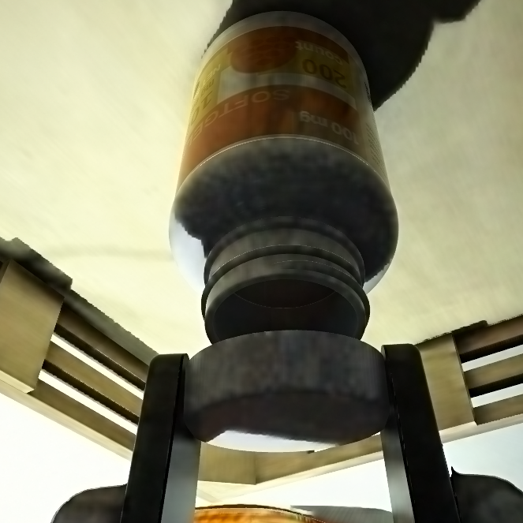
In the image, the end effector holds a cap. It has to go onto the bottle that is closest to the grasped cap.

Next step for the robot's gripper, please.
Tilt the cap's rear end 11.9 degrees toward the viewer, pivoting on its leading end. Then slide it straight on.
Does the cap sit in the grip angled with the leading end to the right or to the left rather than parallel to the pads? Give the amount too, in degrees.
left, 0.2 degrees
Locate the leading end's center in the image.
(285, 373)
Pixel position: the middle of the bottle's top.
(285, 329)
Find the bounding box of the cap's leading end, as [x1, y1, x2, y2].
[184, 329, 386, 405]
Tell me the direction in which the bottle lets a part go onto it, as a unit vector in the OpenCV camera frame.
[-0.01, -0.76, 0.65]
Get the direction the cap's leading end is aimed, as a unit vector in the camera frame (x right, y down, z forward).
[-0.03, -0.88, 0.48]
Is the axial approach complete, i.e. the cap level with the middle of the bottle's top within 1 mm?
no
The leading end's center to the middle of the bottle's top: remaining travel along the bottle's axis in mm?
11.6 mm
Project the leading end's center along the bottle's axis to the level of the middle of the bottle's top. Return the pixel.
(284, 328)
